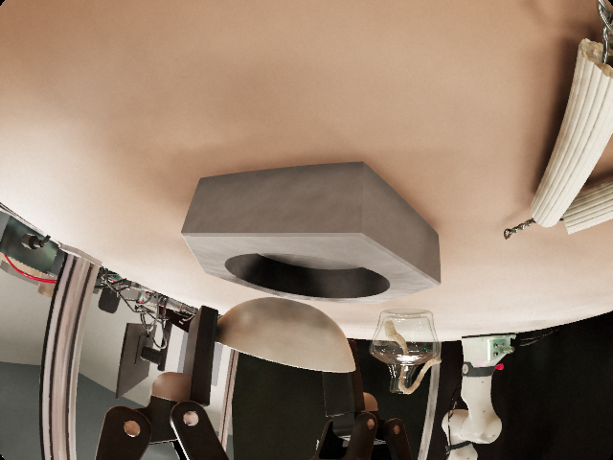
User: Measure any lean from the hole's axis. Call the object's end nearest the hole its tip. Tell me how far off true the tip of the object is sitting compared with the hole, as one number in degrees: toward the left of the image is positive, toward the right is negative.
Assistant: -5°

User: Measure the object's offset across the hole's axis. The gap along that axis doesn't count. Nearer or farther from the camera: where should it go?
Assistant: nearer

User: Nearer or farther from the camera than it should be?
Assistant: farther

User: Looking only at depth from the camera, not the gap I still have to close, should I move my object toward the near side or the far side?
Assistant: Toward the near side.

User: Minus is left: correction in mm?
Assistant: 5 mm
